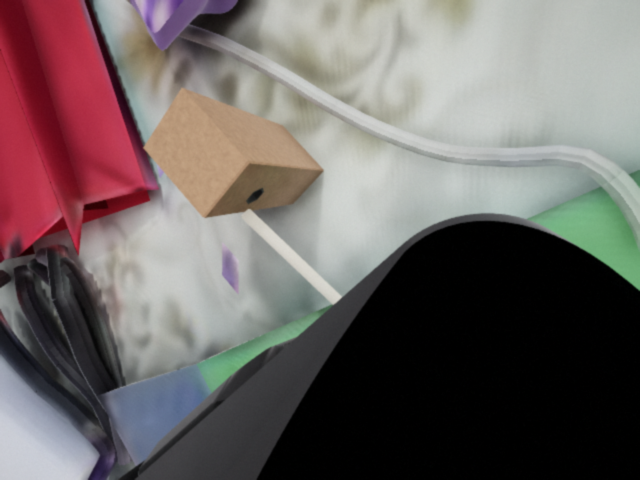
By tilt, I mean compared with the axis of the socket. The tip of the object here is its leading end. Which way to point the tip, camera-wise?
Away from the camera.

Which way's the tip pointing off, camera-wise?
Toward the camera.

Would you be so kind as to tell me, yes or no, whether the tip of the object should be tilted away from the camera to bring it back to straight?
Yes

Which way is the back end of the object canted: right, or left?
It's canted right.

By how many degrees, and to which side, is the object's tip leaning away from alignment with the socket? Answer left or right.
4.9 degrees, left

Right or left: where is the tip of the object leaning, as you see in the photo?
left

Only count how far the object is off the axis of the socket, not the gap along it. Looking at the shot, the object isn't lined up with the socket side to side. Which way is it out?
Left
